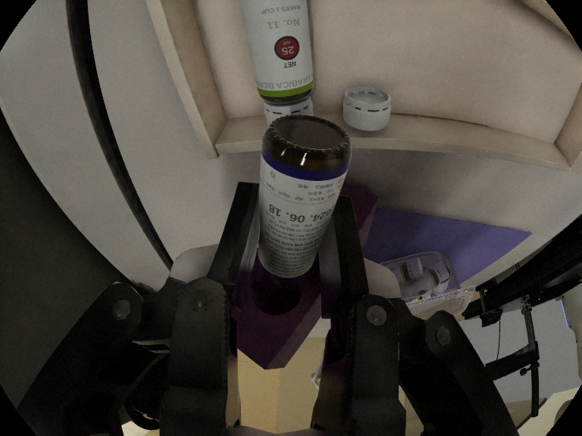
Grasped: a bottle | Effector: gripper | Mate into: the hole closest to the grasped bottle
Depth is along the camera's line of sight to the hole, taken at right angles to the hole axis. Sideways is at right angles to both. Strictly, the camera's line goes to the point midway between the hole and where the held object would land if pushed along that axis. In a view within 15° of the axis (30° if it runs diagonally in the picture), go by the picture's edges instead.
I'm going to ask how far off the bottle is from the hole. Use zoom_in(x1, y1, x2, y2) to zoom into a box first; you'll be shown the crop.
zoom_in(60, 0, 390, 330)
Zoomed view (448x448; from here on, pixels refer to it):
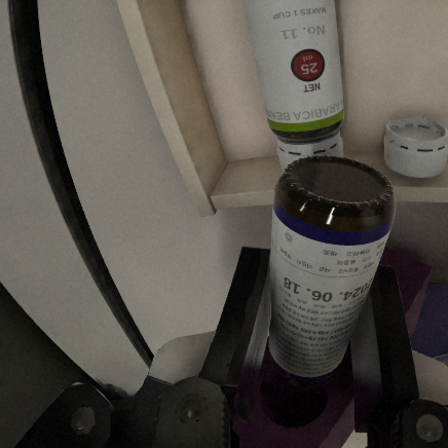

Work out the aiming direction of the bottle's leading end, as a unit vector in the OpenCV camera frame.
[-0.12, 0.66, 0.75]

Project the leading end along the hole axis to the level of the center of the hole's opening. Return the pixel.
(305, 368)

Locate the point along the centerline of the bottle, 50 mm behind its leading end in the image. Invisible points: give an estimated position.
(324, 255)

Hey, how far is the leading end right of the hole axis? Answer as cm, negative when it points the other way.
0.75

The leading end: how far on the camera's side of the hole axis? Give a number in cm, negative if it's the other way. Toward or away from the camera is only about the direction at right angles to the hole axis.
-0.67

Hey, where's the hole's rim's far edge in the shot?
(280, 364)

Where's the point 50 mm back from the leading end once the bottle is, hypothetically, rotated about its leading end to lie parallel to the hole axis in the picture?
(269, 271)

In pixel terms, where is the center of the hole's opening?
(293, 393)
